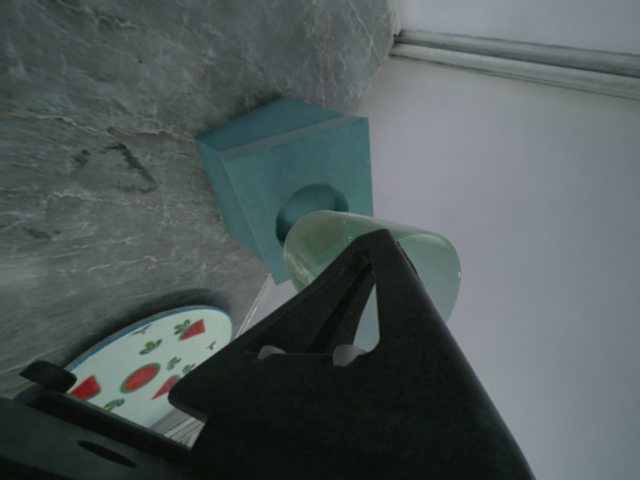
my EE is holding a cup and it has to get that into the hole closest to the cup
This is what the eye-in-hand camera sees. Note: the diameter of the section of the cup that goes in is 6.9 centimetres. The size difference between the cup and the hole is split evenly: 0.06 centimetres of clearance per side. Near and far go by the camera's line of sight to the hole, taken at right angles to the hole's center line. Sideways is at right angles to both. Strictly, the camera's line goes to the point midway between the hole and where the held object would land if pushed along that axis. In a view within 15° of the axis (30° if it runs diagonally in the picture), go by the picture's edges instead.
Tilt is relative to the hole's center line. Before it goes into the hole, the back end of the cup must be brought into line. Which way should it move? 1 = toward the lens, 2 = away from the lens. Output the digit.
2

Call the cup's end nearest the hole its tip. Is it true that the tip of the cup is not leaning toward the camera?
Yes

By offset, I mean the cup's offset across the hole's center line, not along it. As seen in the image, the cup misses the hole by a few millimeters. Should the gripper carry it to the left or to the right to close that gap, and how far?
To the right, 10.8 mm

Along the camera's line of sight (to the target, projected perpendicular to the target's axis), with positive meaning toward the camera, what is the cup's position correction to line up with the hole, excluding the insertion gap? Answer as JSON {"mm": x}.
{"mm": 3.6}

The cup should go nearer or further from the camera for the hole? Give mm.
Nearer, 3.6 mm.
